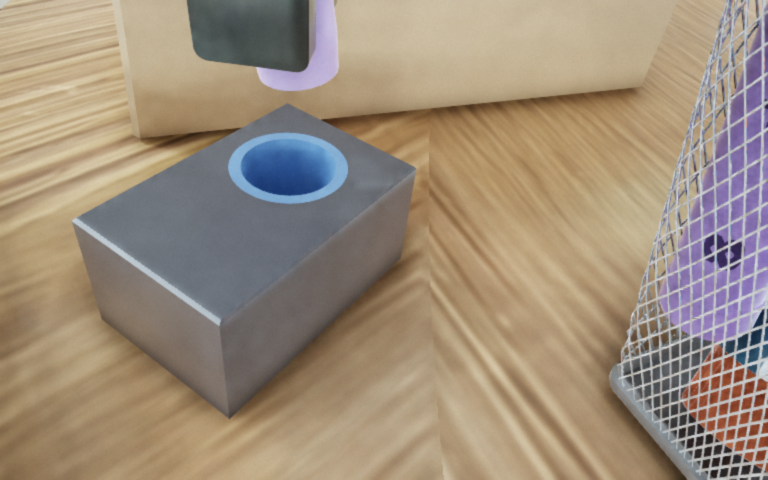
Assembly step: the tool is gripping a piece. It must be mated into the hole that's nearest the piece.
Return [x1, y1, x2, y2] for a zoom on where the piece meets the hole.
[160, 10, 370, 220]
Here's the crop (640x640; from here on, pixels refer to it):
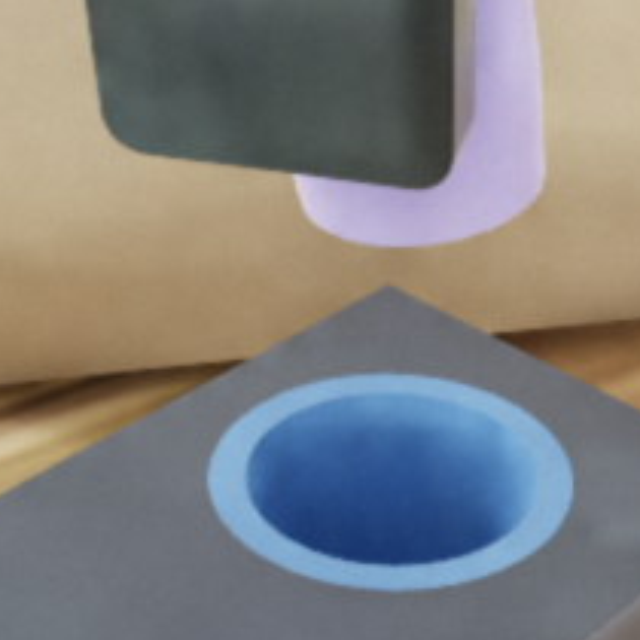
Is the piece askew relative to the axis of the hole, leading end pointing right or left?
Right
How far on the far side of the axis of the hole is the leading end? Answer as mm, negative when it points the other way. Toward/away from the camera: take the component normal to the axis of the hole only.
-0.4
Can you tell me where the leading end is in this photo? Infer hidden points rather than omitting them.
(424, 189)
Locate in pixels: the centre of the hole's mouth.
(393, 474)
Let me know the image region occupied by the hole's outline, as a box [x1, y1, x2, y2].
[245, 393, 537, 565]
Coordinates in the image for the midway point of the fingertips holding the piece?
(334, 70)
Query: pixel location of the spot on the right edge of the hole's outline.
(538, 478)
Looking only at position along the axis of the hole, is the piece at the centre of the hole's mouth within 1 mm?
No
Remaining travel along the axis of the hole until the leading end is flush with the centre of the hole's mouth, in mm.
24.4 mm
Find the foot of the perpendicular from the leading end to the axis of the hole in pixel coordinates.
(395, 185)
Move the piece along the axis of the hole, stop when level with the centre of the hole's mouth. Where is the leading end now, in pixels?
(419, 478)
